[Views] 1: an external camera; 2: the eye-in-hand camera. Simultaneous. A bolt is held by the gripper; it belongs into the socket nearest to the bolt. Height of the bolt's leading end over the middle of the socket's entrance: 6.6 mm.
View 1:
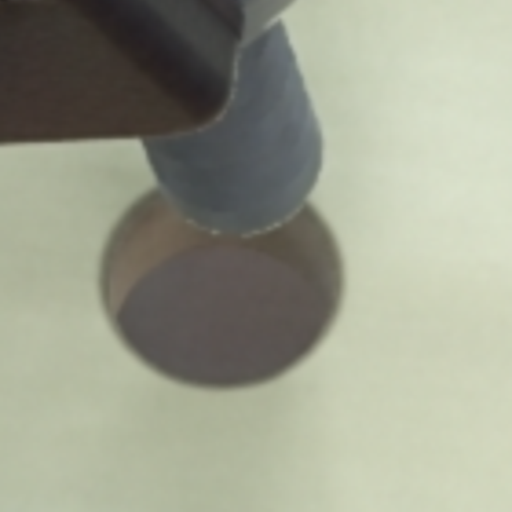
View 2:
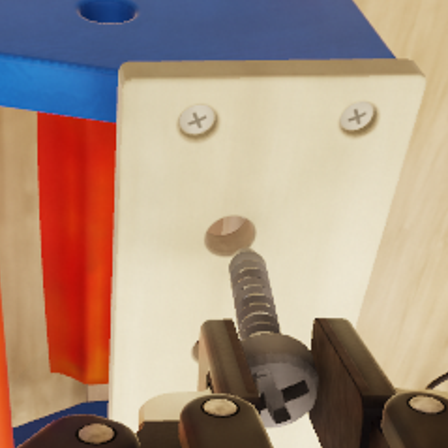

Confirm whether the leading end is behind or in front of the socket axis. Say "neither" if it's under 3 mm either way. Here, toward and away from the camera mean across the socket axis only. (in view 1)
neither
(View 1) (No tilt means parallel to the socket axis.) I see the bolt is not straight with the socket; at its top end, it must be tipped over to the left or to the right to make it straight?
It must be tipped to the right.
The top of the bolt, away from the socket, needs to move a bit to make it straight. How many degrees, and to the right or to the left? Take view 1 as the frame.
7° to the right
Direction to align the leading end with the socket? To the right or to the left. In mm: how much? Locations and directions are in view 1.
left, 1.5 mm
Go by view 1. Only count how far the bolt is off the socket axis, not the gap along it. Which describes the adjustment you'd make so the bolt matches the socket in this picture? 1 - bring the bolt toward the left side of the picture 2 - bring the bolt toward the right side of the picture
1
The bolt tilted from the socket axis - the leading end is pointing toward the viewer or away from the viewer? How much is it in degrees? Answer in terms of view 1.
away, 7°
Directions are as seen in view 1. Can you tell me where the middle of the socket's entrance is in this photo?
[221, 278]
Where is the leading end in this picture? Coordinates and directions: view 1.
[249, 184]
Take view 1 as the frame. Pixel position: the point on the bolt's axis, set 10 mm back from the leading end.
[225, 118]
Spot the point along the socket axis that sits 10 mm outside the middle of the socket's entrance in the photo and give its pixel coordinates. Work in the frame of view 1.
[221, 194]
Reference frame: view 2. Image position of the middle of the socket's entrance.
[230, 236]
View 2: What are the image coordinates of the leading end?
[245, 257]
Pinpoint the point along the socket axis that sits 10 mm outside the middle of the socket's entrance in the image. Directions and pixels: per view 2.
[238, 262]
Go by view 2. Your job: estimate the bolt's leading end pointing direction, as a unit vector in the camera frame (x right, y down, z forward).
[-0.03, -0.56, 0.82]
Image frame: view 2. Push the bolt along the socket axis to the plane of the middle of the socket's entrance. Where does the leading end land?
[239, 240]
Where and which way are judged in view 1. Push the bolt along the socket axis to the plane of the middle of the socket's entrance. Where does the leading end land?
[249, 239]
